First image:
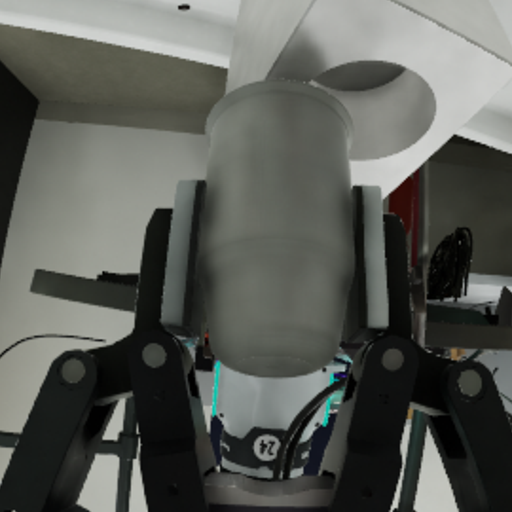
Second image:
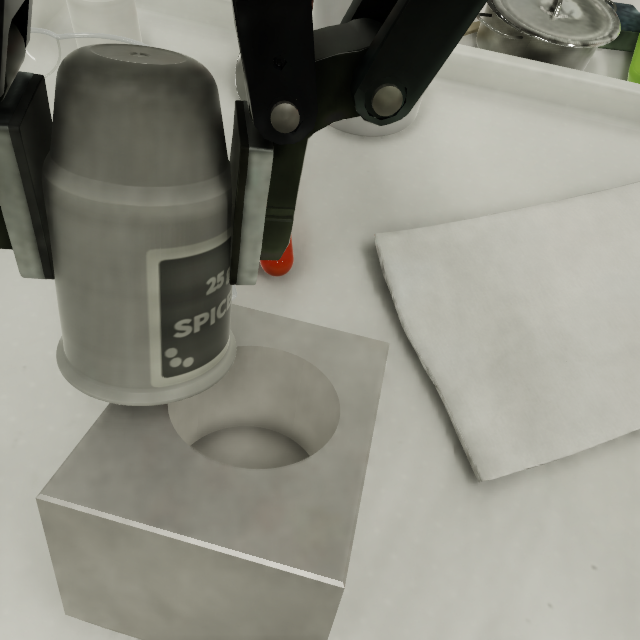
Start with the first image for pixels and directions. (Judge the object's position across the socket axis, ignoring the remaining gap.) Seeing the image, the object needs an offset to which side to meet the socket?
The right

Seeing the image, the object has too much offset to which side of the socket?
The left

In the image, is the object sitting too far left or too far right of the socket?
Left

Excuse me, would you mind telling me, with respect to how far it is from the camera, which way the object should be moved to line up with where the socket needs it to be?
Farther from the camera

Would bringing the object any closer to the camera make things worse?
Yes

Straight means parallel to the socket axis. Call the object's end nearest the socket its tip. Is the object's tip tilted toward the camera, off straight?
No.

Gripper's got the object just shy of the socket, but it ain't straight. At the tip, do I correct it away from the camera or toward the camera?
Toward

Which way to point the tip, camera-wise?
Toward the camera.
